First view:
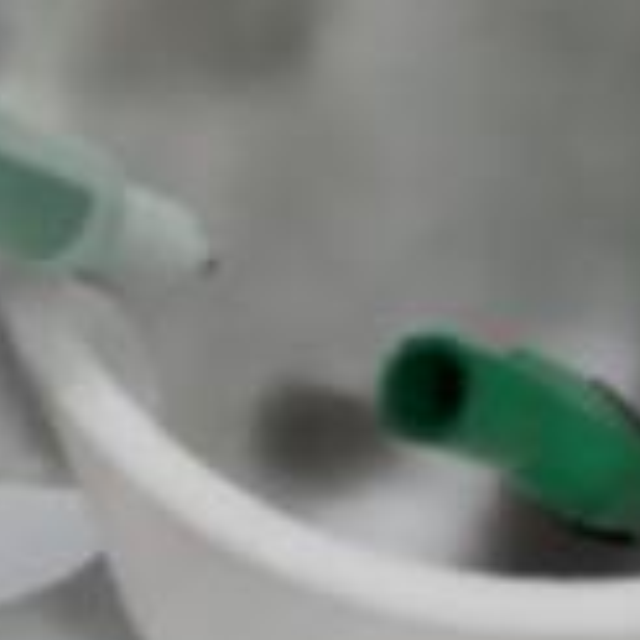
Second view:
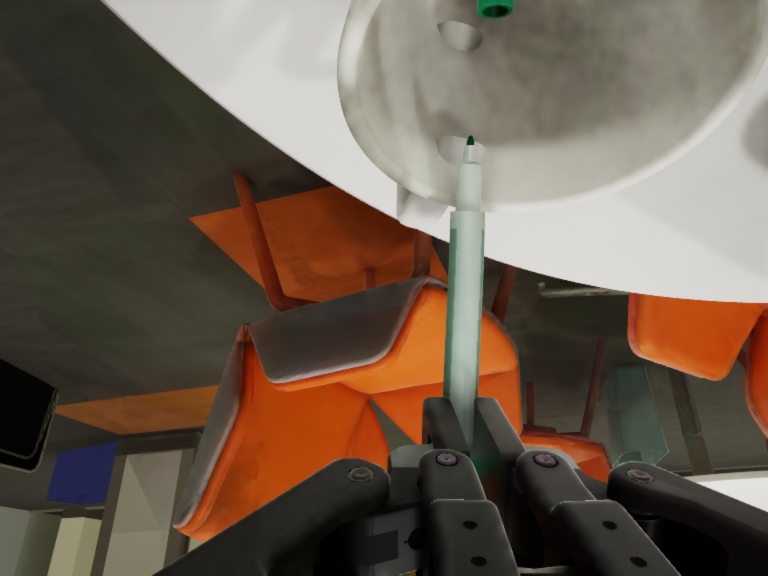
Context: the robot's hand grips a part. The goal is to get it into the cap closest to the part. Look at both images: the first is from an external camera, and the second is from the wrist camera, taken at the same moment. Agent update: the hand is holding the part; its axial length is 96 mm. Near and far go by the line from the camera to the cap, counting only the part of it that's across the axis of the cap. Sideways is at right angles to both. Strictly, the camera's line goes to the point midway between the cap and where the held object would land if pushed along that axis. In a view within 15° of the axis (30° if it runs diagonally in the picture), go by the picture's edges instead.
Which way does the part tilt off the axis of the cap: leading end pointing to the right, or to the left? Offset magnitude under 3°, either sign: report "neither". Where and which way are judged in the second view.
neither

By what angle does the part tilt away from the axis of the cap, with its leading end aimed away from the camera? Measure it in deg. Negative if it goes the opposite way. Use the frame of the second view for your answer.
-1

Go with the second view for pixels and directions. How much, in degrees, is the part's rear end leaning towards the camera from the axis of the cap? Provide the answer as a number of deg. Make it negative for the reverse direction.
-1

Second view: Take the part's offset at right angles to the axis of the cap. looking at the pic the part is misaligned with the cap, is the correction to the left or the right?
to the right

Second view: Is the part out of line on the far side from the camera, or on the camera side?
On the camera side, 1.7 mm.

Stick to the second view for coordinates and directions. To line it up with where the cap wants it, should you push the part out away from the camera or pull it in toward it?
Push out
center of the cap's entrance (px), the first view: (427, 387)
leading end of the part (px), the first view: (209, 265)
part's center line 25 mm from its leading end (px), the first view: (44, 199)
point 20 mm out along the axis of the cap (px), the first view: (329, 349)
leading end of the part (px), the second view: (470, 135)
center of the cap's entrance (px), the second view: (495, 11)
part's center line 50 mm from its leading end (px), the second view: (463, 311)
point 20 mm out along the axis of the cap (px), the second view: (492, 84)
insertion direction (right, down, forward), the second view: [0.02, -1.00, -0.06]
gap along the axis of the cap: 34.3 mm
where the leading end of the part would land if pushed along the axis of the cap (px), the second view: (474, 10)
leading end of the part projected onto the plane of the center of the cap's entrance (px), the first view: (389, 339)

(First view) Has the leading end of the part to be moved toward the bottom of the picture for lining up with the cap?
yes

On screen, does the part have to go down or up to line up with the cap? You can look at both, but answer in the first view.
Down
